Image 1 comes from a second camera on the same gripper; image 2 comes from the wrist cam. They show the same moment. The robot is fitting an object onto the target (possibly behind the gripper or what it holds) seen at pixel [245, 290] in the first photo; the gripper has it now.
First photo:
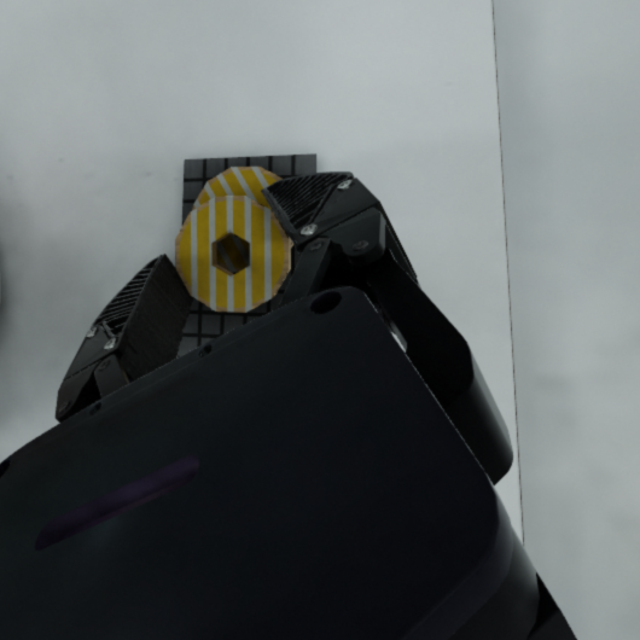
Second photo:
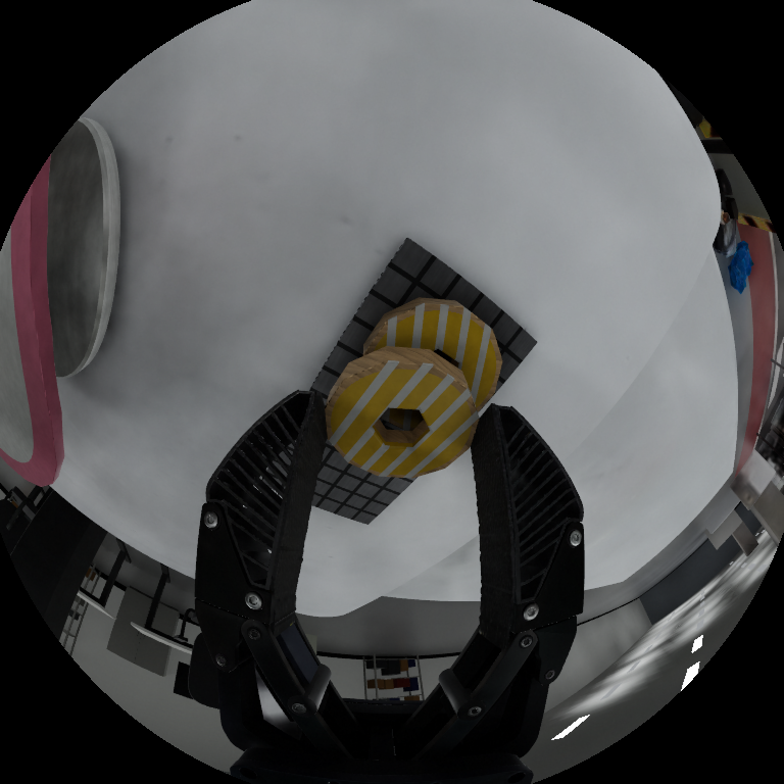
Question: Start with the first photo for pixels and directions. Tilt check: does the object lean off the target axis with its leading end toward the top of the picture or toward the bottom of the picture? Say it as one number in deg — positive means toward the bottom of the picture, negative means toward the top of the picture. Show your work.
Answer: Leading end at [234, 253]
10 mm back along its center line: [230, 254]
If it were straight, that would be at [231, 251]
The difference has a component of 2.8 px toward the bottom of the picture
At about 2.13 px/mm, that's 2.8 / 2.13 = 1.3 mm
Its back end leans asin(1.3 / 10) = 7° that way, so its leading end points toward the top of the picture
Answer: -7
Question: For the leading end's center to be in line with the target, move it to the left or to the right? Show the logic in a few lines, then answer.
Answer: Leading end at [234, 253], target at [245, 290]
Gap along the axis ≈ 14.7 mm
Pushed straight on, it lands at [239, 256]
Its miss has a component of 5.8 px to the left
Scale that way ≈ 1.89 px/mm
Offset = 5.8 / 1.89 = 3.1 mm
Answer: Right
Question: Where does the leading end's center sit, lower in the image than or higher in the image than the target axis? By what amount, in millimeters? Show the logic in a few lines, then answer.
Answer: Leading end at [234, 253], target at [245, 290]
Gap along the axis ≈ 14.7 mm
Pushed straight on, it lands at [239, 256]
Its miss has a component of 34.8 px toward the top of the picture
Scale that way ≈ 1.91 px/mm
Offset = 34.8 / 1.91 = 18.2 mm
Answer: Higher, 18.2 mm
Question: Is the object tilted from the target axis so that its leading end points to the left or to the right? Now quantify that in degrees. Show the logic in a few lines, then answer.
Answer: Leading end at [234, 253]
10 mm back along its center line: [230, 254]
If it were straight, that would be at [231, 251]
The difference has a component of 0.9 px to the left
At about 2.11 px/mm, that's 0.9 / 2.11 = 0.4 mm
Its back end leans asin(0.4 / 10) = 2° that way, so its leading end points to the right
Answer: Right, 2°
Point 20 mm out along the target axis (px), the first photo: [239, 290]
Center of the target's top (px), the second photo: [381, 425]
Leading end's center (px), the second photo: [401, 411]
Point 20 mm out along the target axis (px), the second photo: [384, 454]
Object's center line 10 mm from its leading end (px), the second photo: [401, 428]
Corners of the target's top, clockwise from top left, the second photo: [407, 236], [538, 342], [368, 525], [259, 484]
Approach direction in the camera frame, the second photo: [-0.08, -0.49, 0.87]
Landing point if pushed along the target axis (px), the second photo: [397, 392]
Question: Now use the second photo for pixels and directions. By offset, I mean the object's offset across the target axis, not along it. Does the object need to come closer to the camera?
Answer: No.
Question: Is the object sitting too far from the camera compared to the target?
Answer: No
